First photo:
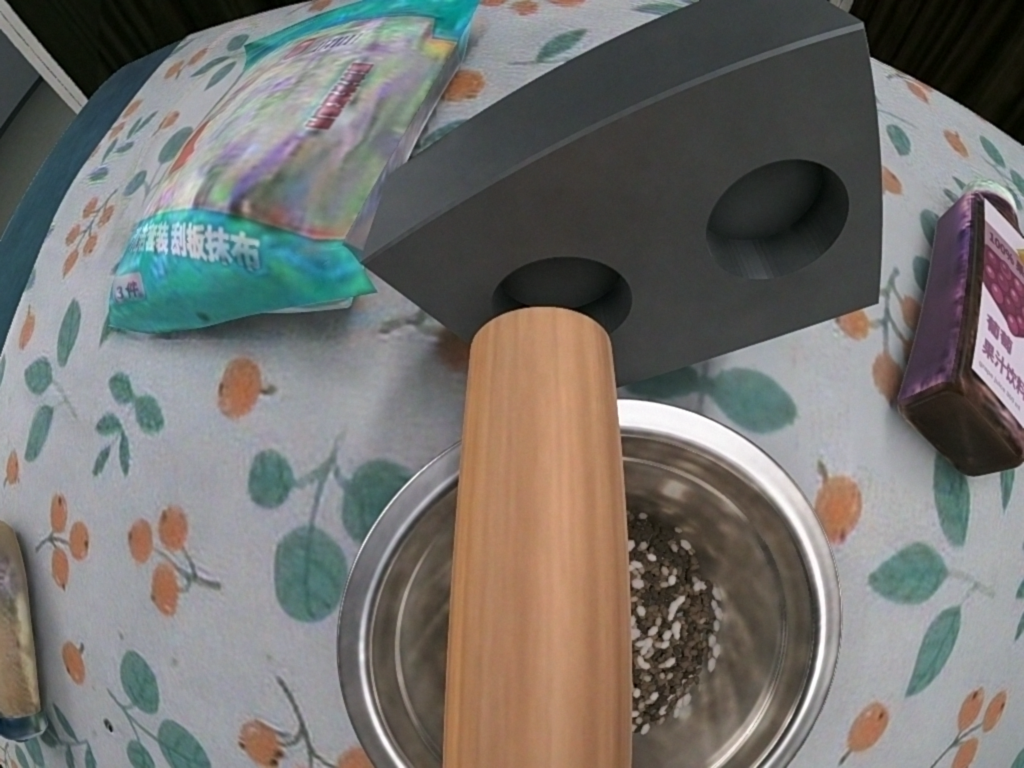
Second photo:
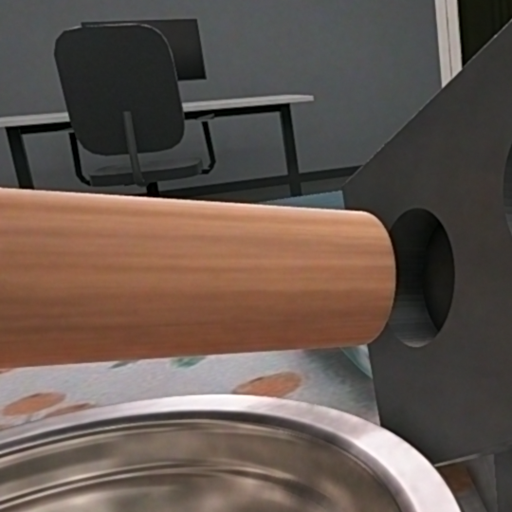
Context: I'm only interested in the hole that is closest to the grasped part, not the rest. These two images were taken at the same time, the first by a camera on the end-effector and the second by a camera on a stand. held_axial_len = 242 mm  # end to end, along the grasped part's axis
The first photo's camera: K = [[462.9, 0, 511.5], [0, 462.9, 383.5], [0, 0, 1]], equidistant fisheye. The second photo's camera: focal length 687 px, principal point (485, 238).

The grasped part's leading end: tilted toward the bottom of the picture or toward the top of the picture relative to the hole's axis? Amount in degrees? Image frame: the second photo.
0°
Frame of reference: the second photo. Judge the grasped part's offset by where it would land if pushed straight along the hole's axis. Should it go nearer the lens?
Yes
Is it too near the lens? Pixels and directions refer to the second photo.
No
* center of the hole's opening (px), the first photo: (562, 307)
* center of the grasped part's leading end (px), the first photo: (541, 348)
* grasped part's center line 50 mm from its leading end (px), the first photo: (541, 632)
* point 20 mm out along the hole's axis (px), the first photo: (567, 397)
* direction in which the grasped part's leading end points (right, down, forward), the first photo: [0.02, -0.86, 0.50]
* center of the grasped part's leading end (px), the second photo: (364, 278)
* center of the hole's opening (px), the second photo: (414, 277)
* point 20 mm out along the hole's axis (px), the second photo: (323, 277)
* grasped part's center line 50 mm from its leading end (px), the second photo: (75, 279)
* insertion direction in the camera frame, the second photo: [0.78, 0.03, 0.63]
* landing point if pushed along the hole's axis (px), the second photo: (402, 278)
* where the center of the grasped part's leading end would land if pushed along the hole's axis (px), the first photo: (540, 312)
